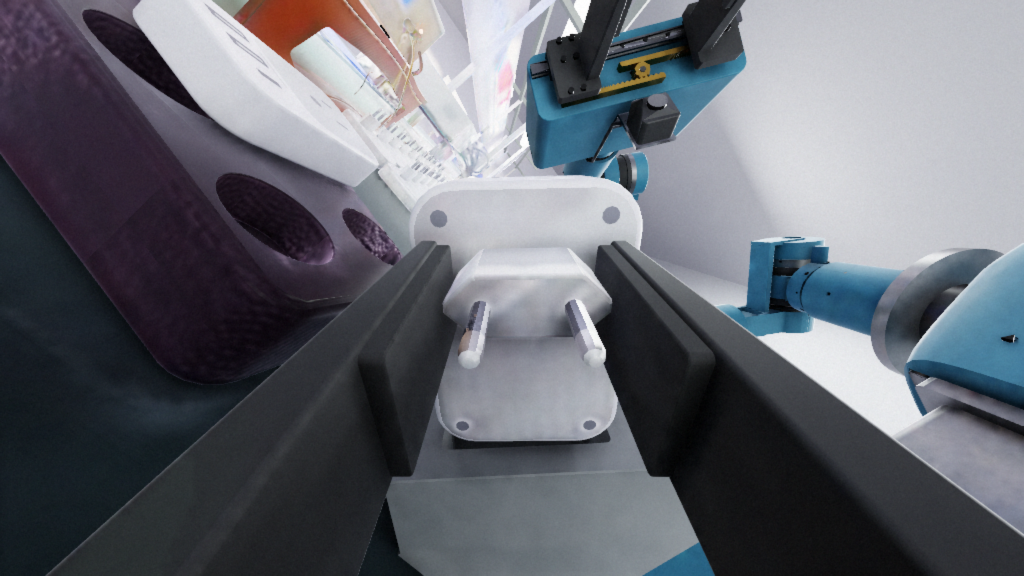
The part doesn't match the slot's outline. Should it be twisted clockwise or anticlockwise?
anticlockwise

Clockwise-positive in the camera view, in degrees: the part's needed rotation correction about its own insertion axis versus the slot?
-3.7°

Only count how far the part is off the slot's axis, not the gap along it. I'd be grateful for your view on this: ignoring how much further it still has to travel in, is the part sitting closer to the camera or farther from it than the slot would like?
closer
